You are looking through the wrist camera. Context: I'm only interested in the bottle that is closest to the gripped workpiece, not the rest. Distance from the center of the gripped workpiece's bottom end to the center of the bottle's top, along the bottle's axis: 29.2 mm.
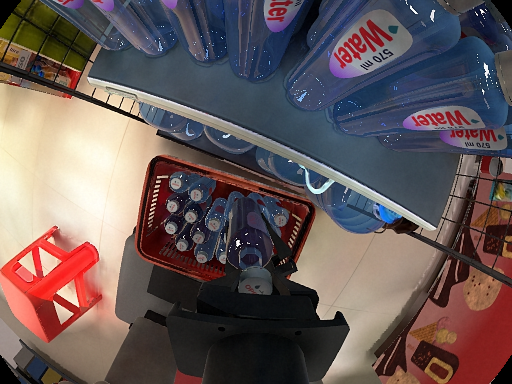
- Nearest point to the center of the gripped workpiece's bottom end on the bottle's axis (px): (252, 276)
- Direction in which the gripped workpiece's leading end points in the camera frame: [0.01, -0.17, 0.99]
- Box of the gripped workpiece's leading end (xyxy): [239, 265, 271, 291]
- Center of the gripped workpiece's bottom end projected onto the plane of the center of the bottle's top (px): (253, 264)
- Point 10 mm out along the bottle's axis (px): (251, 267)
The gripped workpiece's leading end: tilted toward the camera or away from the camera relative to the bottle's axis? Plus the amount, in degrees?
Away, 1°
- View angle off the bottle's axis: 30°
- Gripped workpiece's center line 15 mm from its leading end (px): (255, 287)
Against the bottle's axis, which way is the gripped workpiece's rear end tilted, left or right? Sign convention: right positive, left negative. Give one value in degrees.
-5
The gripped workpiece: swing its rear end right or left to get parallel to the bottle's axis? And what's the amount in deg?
Right, 5°
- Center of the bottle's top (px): (250, 262)
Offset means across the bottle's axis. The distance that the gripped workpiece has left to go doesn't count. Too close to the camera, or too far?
Too far.
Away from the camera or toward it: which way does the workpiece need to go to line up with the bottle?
toward
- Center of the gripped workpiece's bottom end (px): (255, 279)
